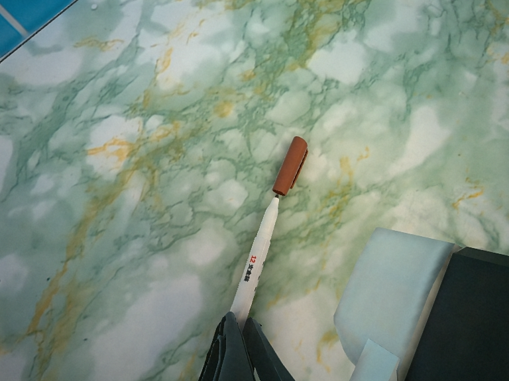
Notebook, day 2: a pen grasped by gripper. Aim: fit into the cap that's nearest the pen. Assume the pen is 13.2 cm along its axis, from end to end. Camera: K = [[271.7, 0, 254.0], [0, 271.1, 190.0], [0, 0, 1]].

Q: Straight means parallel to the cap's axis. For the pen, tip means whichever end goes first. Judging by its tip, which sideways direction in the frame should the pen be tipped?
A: Right

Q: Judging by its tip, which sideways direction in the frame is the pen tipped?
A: Left

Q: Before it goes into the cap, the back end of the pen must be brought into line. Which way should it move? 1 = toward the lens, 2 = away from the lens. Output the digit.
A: 2
